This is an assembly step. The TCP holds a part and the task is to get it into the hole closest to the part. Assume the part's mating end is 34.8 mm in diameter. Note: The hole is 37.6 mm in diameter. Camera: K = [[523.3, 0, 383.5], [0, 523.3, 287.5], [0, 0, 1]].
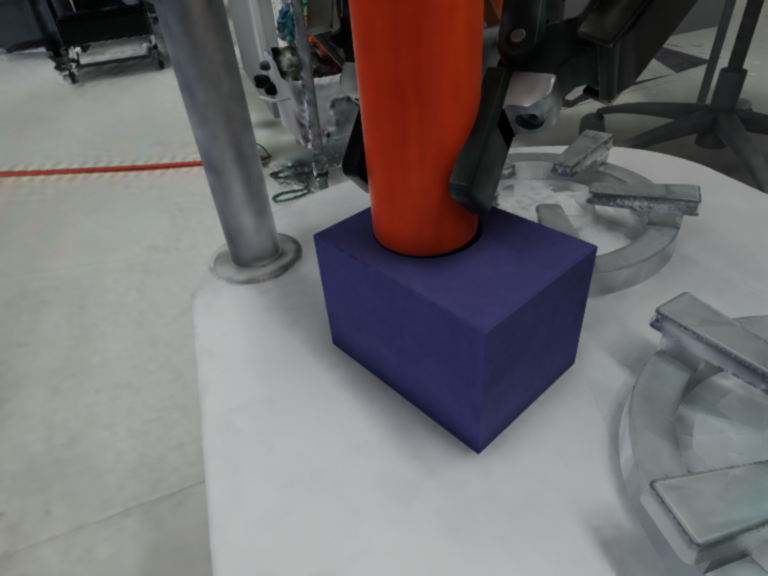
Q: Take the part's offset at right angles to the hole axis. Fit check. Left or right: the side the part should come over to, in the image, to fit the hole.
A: Right

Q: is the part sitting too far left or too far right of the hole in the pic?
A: too far left

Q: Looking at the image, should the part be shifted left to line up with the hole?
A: No

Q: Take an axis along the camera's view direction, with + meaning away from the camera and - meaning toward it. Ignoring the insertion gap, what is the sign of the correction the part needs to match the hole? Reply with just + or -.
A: +
